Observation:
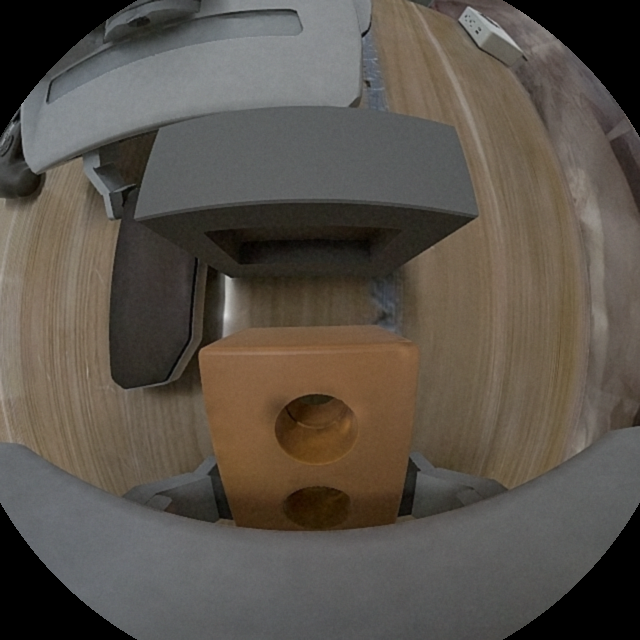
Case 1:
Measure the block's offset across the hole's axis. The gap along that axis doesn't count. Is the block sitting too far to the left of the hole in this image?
No
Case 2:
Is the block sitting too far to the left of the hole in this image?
No
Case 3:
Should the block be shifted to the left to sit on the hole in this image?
Yes
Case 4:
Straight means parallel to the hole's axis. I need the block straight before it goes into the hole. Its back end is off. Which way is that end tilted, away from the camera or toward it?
Away from the camera.
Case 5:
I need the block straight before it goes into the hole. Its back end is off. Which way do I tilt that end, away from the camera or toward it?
Toward the camera.
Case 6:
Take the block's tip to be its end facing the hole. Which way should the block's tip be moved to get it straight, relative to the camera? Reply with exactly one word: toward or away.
away
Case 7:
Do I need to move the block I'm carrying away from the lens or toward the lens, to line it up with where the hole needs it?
I need to move it away from the lens.
